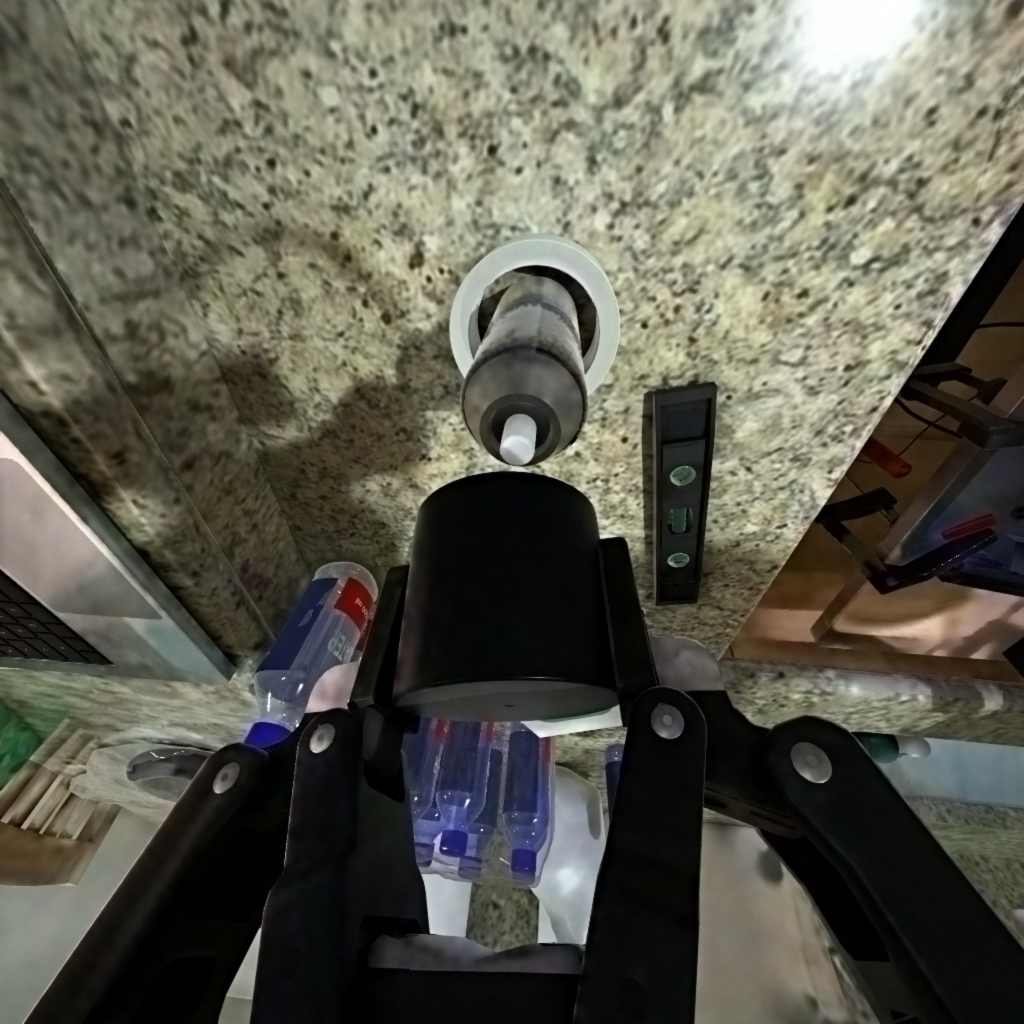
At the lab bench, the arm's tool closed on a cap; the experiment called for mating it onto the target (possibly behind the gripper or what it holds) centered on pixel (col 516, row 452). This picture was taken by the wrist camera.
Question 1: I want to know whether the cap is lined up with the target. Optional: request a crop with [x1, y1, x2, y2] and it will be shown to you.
[360, 340, 710, 690]
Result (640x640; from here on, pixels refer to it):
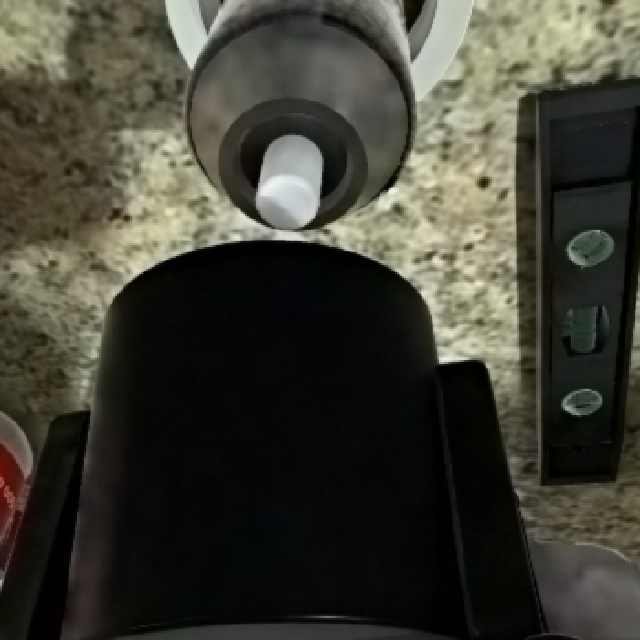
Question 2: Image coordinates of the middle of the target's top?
(286, 205)
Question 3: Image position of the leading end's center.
(268, 344)
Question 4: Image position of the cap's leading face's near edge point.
(291, 238)
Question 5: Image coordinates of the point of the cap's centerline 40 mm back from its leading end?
(273, 608)
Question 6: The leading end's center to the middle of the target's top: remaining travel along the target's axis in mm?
32 mm
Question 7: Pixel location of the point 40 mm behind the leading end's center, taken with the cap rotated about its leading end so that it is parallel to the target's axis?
(235, 572)
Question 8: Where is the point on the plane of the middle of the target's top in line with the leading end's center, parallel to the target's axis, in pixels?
(284, 231)
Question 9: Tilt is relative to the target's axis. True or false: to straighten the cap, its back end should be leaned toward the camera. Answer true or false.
true
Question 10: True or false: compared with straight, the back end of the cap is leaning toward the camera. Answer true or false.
false
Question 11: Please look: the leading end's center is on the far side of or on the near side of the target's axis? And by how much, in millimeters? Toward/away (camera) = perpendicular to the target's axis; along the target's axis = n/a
Far side, 6 mm
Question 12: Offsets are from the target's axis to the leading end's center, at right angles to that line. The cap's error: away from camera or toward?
Away from the camera.
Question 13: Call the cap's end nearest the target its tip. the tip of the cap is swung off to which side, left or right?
left
